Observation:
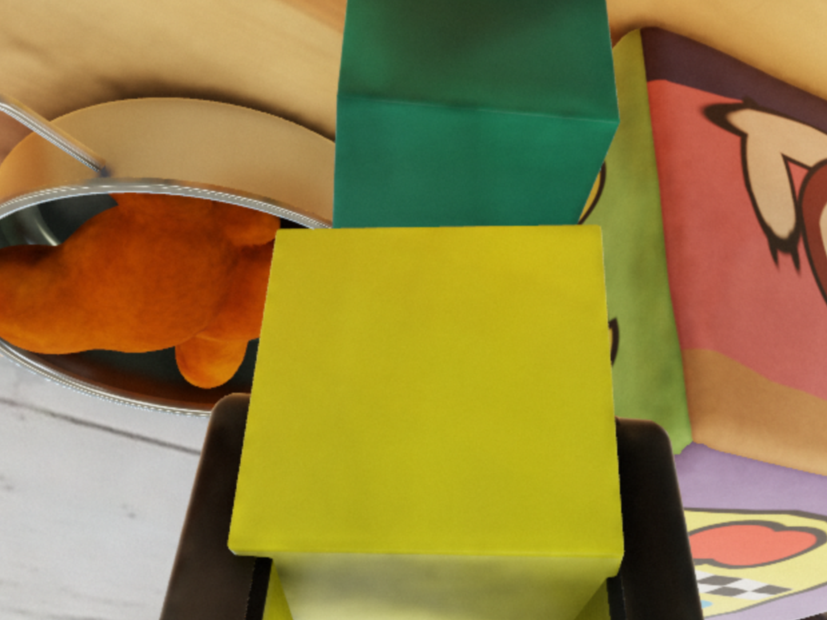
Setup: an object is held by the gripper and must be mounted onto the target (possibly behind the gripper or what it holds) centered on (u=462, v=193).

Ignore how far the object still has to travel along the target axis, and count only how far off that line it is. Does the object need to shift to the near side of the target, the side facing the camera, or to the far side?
far
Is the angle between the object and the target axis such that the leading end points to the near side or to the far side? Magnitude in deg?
0°
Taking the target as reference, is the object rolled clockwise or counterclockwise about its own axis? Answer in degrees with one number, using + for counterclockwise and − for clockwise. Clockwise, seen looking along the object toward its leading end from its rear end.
11
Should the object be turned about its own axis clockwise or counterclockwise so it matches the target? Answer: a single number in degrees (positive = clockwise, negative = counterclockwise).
11
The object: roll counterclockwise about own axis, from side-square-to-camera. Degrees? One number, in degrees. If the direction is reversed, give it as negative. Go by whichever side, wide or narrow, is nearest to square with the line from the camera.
5
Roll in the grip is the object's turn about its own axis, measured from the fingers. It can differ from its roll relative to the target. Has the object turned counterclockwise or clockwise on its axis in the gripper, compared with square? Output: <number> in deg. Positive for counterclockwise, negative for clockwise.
7
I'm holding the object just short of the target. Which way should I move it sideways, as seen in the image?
Right.
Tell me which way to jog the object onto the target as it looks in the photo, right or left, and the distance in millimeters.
Right, 1 millimeter
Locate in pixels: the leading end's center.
(447, 309)
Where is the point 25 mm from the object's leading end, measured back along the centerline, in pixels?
(438, 560)
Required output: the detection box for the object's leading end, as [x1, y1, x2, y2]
[275, 224, 601, 372]
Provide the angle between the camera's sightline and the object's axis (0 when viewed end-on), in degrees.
61°
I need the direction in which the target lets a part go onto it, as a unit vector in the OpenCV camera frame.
[0.02, -0.84, 0.55]
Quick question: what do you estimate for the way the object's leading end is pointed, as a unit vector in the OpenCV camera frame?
[0.04, -0.84, 0.54]
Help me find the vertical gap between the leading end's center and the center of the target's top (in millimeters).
17 mm
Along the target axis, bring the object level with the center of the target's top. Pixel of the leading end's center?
(449, 173)
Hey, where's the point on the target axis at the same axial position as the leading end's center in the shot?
(460, 326)
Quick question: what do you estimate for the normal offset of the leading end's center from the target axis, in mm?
4 mm
